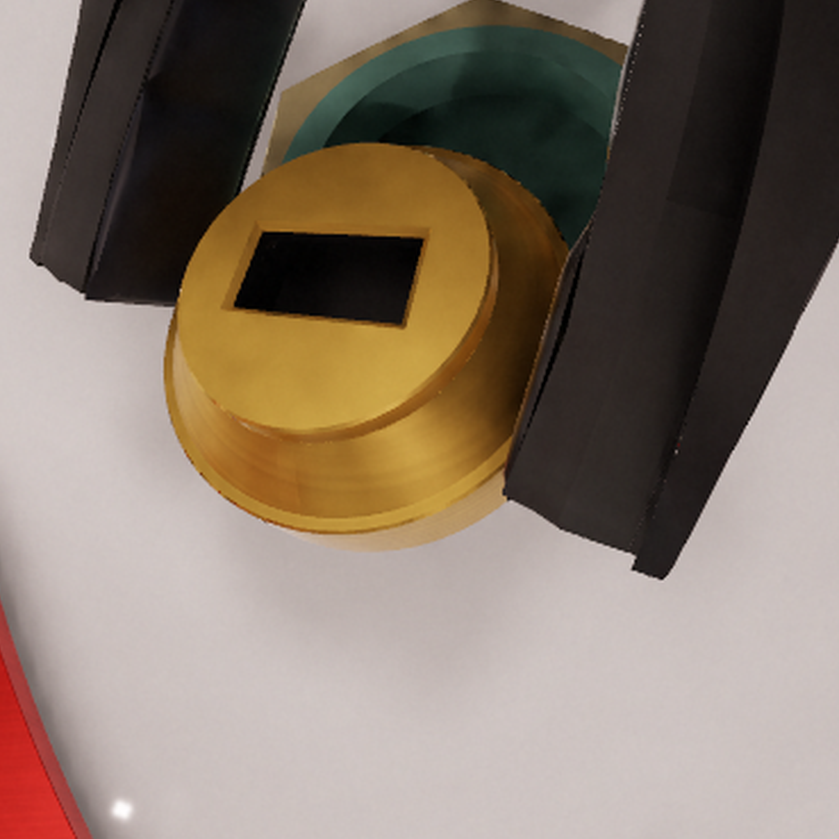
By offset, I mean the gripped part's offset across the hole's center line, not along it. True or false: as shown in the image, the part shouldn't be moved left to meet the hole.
True
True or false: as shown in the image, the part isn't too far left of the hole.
False
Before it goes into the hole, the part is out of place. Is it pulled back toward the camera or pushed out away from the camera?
Pulled back
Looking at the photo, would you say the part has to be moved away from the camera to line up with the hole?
Yes
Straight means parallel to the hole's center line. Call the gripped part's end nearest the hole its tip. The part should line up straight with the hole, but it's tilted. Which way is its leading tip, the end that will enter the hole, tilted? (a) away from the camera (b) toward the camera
b
